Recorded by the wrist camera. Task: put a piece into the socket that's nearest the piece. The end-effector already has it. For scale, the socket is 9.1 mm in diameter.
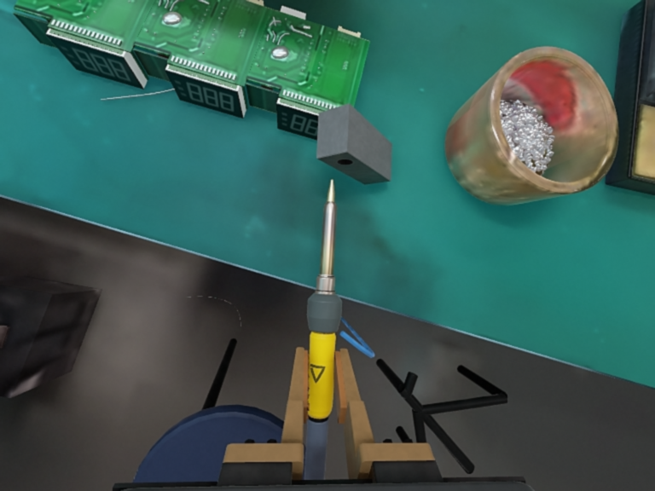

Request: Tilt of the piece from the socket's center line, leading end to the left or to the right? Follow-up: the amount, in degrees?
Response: 1 deg right

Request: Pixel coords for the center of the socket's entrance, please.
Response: (345, 162)

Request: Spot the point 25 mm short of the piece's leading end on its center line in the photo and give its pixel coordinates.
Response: (329, 221)

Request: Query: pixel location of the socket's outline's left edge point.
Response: (337, 161)

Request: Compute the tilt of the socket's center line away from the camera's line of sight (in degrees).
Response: 70

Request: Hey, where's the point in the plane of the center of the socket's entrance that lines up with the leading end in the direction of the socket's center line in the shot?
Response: (332, 161)
